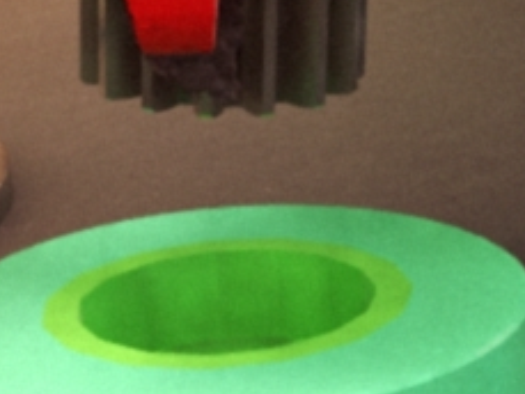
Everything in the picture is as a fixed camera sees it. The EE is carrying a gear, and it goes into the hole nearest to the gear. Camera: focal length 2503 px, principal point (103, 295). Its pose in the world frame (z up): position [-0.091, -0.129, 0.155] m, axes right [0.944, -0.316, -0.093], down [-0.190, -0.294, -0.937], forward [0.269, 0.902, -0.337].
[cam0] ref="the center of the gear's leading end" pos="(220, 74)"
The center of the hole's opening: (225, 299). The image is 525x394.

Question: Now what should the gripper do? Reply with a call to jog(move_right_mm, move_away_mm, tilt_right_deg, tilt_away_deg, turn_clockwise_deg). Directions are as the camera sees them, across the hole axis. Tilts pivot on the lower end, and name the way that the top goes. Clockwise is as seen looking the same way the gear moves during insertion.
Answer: jog(-2.0, 0.2, -5, 2, 0)

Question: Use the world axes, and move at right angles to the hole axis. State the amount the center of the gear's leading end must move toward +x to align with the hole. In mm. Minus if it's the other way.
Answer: -2

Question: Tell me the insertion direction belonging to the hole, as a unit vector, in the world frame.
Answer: [0.00, 0.00, -1.00]

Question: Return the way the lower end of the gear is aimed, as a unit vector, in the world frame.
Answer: [-0.07, 0.07, -0.99]

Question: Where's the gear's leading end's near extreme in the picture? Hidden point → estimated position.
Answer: (224, 119)

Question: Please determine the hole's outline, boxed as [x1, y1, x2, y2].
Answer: [78, 249, 376, 354]

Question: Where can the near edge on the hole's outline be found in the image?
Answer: (229, 353)

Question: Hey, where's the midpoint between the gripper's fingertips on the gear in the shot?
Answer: (221, 15)

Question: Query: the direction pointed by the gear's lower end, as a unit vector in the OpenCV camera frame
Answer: [0.00, 0.93, 0.38]

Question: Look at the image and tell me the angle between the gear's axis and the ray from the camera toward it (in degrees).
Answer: 73 degrees

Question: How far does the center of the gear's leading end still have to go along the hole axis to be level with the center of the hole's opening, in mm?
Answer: 36 mm

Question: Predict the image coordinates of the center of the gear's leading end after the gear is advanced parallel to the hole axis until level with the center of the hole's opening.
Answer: (238, 298)

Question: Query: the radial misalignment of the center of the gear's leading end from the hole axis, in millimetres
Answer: 2 mm
